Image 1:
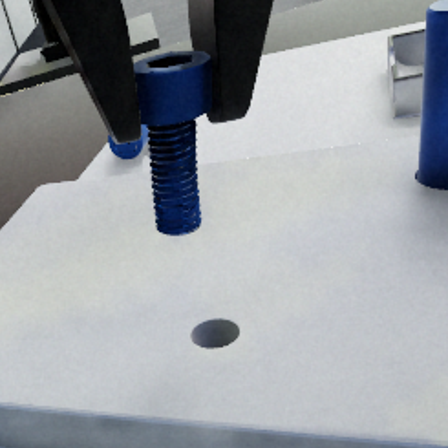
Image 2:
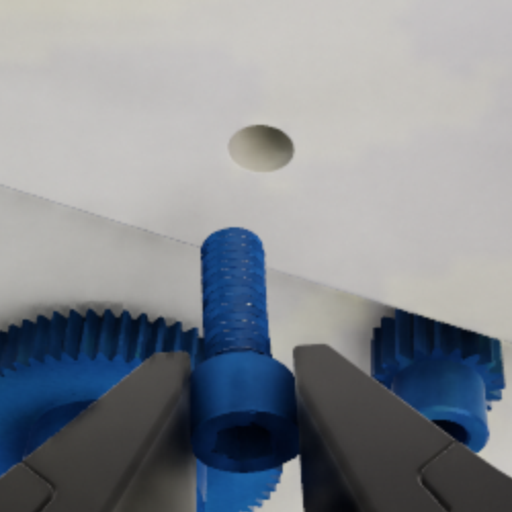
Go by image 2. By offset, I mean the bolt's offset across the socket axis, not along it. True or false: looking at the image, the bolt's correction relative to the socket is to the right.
True
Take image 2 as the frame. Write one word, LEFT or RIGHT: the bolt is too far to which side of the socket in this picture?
LEFT
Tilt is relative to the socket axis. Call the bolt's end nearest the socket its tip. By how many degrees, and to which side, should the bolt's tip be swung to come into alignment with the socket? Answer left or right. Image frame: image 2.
6.9 degrees, right
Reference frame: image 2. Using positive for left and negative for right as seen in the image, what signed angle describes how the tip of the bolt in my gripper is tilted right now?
6.9°
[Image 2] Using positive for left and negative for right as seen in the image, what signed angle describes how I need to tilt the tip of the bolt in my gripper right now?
-6.9°
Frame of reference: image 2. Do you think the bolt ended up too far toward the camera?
Yes
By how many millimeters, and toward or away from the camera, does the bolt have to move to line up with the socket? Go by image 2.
4 mm away from the camera.
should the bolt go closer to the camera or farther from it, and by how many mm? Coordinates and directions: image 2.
farther from the camera, 4 mm
